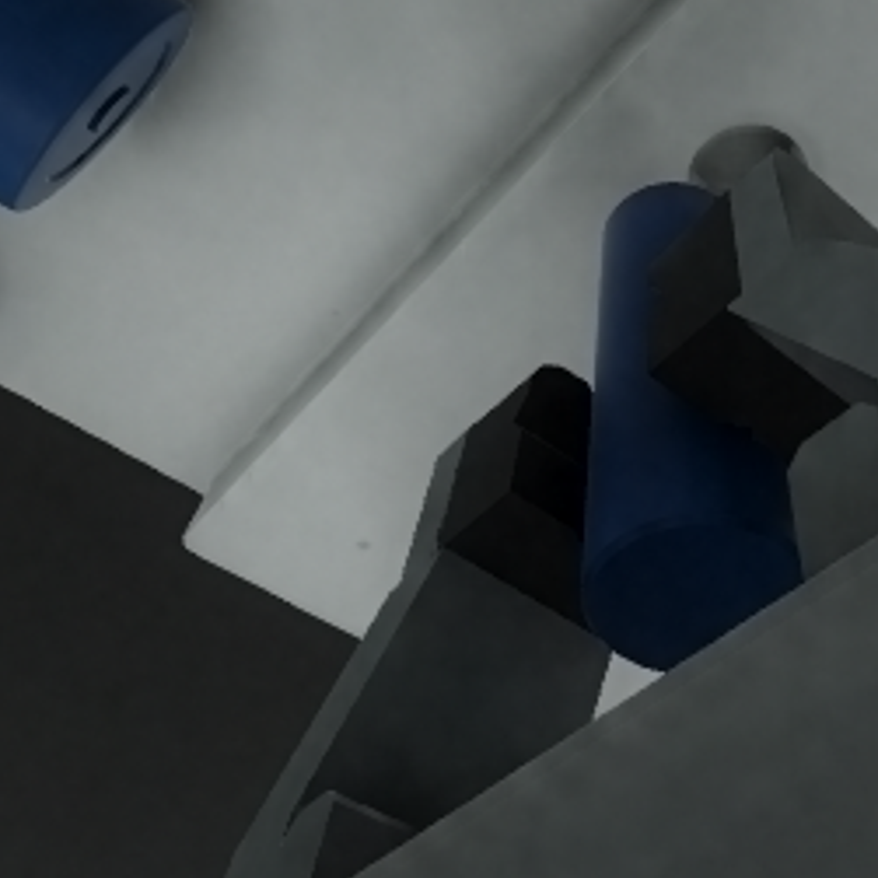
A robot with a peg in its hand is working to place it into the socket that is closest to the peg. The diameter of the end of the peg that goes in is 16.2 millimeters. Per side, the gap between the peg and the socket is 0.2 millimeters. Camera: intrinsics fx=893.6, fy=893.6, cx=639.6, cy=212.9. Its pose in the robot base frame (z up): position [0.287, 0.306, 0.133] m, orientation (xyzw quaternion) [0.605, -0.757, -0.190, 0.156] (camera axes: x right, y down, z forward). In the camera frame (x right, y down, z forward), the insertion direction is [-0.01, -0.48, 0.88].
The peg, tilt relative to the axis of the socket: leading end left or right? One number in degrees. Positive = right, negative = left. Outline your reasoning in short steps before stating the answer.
Leading end at (671, 242)
30 mm back along its center line: (683, 413)
If it were straight, that would be at (683, 415)
The difference has a component of 0.6 px right
At about 11.41 px/mm, that's 0.6 / 11.41 = 0.1 mm
Its back end leans asin(0.1 / 30) = 0° that way
Answer: 0
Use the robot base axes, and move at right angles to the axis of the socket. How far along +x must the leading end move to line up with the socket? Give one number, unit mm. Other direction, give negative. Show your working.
Move right ≈ 10.9 mm, along [-0.04, -1.00, 0.00]
Move to the far side ≈ 4.5 mm, along [-1.00, 0.04, 0.00]
x: 10.9 × -0.04 + 4.5 × -1.0 = -4.9 mm
Answer: -4.9
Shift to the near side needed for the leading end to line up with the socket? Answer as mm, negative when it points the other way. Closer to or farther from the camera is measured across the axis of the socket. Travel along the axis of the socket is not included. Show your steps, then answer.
Leading end at (671, 242), socket at (748, 181)
Gap along the axis ≈ 20.9 mm
Pushed straight in, it lands at (665, 165)
Its miss has a component of 29.0 px to the near side
Scale that way ≈ 6.49 px/mm
Offset = 29.0 / 6.49 = 4.5 mm
Answer: -4.5
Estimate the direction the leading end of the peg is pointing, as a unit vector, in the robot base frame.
[-0.01, 0.00, -1.00]
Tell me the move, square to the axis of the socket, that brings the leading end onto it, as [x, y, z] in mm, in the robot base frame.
[-4.9, -10.7, 0.0]
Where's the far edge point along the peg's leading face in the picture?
(682, 299)
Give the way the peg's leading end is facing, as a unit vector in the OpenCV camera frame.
[-0.01, -0.47, 0.88]
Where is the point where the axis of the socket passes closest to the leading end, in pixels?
(768, 259)
